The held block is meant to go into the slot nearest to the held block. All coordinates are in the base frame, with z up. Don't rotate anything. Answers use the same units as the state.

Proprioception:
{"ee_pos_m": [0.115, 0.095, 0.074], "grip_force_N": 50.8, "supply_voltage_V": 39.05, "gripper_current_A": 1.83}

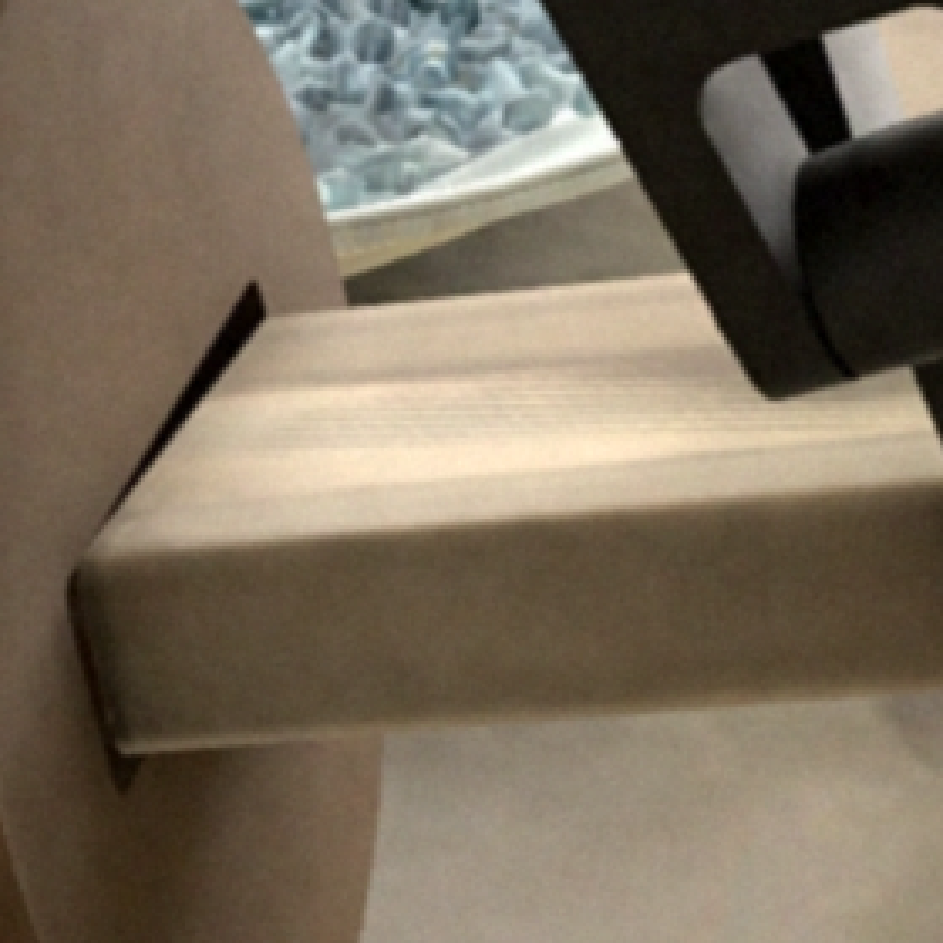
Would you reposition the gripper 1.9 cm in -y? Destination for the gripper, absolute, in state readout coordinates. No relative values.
[0.115, 0.076, 0.074]
